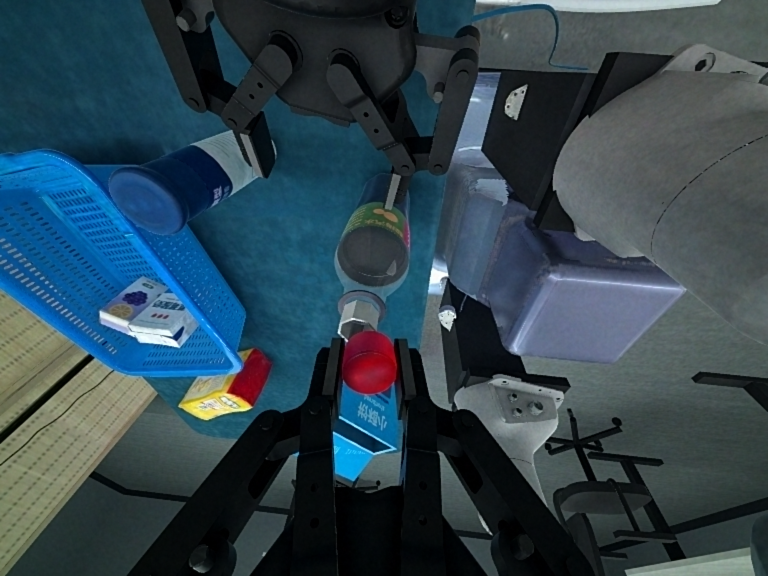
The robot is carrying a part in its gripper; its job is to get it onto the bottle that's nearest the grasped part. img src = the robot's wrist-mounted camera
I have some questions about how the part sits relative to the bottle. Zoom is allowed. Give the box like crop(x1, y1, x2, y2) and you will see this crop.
crop(340, 290, 450, 400)
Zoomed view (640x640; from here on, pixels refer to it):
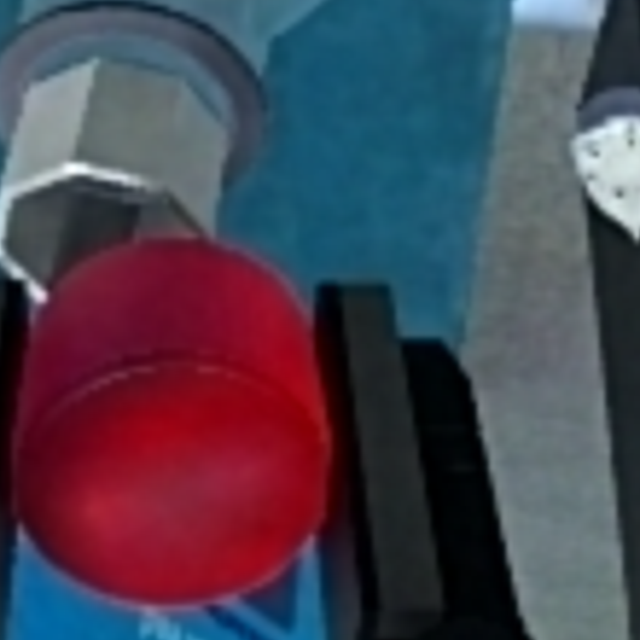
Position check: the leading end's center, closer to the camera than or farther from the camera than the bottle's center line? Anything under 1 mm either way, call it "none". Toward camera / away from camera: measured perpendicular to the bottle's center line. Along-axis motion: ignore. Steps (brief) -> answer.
Leading end at (169,365), bottle at (98,244)
Gap along the axis ≈ 11.2 mm
Pushed straight on, it lands at (182,280)
Its miss has a component of 20.8 px farther from the camera
Scale that way ≈ 6.16 px/mm
Offset = 20.8 / 6.16 = 3.4 mm
=> farther
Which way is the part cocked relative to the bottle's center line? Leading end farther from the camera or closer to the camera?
farther
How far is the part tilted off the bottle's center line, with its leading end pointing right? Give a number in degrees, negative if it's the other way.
-5
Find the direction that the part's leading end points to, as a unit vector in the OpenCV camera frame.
[-0.07, -0.36, 0.93]
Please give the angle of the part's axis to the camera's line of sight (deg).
35°
